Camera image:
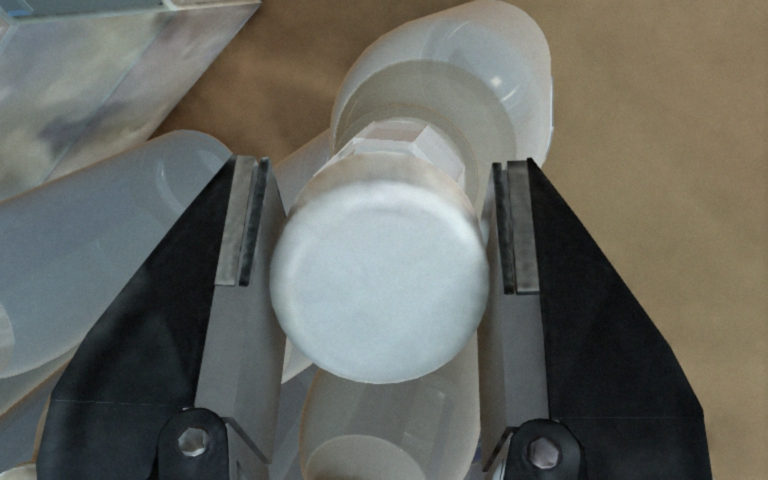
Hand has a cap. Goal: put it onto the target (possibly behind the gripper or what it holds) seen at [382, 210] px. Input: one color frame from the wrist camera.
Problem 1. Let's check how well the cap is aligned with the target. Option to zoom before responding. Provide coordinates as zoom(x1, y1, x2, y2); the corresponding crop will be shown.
zoom(240, 70, 570, 400)
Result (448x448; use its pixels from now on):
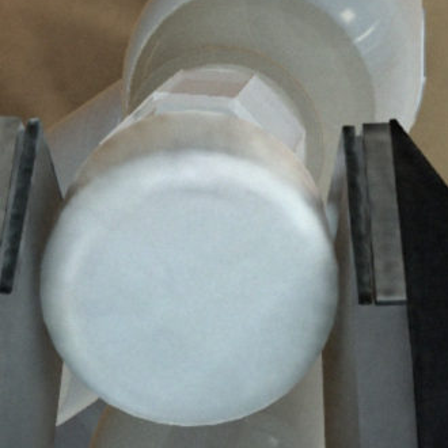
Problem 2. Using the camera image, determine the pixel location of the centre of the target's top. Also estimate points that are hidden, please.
(192, 190)
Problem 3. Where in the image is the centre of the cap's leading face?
(193, 239)
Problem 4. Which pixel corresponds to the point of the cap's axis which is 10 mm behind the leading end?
(190, 272)
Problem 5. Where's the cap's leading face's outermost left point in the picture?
(60, 237)
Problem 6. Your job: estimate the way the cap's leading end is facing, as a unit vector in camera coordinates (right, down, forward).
[0.03, -0.35, 0.94]
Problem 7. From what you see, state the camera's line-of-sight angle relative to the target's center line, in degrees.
23
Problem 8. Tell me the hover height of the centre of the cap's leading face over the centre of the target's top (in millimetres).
9
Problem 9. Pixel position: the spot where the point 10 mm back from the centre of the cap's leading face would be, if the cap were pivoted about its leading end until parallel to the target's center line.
(172, 272)
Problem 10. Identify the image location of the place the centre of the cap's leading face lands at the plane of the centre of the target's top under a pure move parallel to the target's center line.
(209, 214)
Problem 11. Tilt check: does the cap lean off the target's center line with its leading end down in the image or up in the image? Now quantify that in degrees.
1 deg down
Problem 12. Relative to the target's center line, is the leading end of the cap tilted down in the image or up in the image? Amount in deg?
1 deg down
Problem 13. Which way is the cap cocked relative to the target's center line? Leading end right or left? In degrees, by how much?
11 deg left
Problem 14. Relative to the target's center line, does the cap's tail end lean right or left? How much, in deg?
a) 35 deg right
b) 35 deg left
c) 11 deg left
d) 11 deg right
d
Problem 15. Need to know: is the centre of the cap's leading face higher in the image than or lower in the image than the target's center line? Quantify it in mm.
3 mm lower
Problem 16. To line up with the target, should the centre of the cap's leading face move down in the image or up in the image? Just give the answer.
up
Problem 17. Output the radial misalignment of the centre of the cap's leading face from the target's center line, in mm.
4
